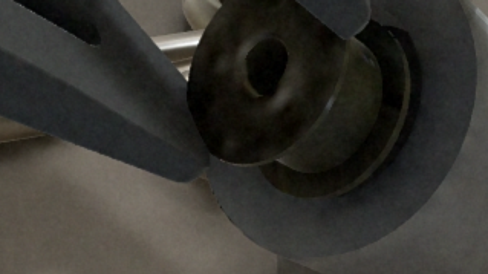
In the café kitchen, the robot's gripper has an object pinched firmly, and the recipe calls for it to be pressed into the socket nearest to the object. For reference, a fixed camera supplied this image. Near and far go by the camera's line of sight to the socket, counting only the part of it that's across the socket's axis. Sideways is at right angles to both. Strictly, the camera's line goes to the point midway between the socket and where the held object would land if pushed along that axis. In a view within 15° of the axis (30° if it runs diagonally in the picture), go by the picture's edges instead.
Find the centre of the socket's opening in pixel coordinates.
[330, 100]
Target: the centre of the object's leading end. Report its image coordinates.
[330, 109]
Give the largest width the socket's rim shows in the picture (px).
207 px
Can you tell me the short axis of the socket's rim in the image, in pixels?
167 px
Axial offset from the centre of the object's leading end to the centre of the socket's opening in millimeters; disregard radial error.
2.5 mm
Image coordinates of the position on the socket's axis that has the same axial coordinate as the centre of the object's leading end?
[318, 92]
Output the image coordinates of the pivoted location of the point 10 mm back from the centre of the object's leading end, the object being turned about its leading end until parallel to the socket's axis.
[280, 76]
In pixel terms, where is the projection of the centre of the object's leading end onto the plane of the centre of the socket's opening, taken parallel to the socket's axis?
[342, 116]
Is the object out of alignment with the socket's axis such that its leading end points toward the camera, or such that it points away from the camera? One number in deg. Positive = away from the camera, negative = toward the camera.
-8
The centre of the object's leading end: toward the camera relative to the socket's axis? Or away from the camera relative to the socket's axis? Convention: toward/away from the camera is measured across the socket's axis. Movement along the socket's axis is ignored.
toward
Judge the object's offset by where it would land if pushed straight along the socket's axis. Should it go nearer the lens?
No
